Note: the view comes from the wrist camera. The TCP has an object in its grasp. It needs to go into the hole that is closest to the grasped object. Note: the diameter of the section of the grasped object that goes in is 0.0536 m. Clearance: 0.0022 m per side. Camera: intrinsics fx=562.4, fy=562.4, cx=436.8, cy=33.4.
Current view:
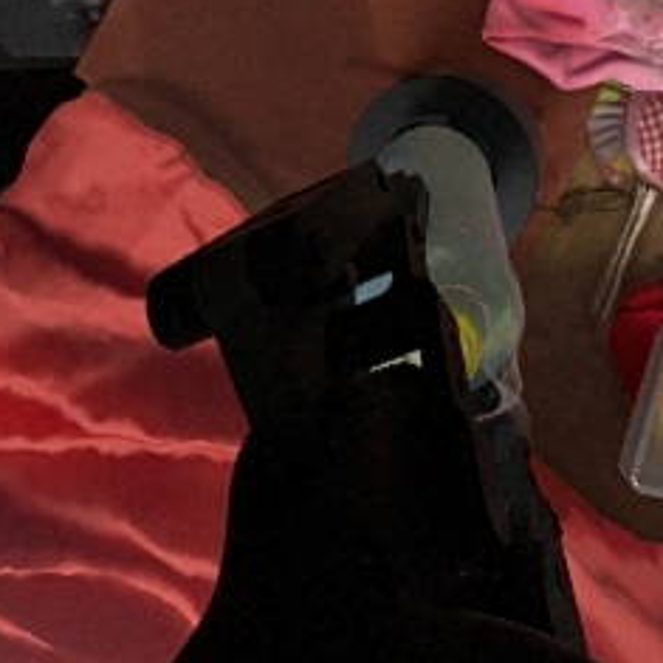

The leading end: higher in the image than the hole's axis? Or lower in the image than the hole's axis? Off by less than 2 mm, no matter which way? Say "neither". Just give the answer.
neither
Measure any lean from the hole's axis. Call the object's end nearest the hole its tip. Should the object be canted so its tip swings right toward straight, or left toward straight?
Right
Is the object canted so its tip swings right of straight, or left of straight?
Left
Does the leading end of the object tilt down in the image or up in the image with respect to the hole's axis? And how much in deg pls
Up, 6 degrees
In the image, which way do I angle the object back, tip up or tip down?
Tip down
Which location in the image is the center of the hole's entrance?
[437, 174]
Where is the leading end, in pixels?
[432, 178]
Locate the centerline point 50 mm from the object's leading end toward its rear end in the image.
[432, 228]
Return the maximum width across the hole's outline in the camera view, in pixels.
122 px
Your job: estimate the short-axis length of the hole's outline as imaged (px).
112 px
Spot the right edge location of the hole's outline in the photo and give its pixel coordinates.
[496, 178]
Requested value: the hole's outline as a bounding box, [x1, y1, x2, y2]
[381, 114, 496, 233]
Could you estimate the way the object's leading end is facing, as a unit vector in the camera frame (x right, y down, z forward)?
[-0.01, -0.13, 0.99]
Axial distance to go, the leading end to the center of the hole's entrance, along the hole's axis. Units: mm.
Can't tell exactly at this size: about 2 to 31 mm. A closer look would settle it.
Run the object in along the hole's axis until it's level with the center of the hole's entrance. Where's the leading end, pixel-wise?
[437, 173]
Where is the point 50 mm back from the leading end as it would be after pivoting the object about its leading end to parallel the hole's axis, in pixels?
[396, 214]
